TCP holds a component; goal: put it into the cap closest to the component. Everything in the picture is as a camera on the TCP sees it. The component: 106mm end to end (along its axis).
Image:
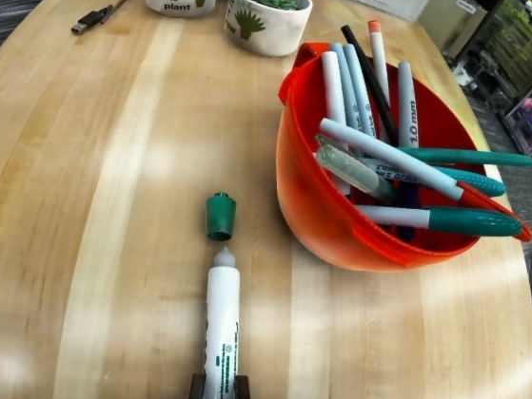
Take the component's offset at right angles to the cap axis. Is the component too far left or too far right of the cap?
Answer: right

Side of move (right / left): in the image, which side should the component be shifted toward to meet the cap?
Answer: Left
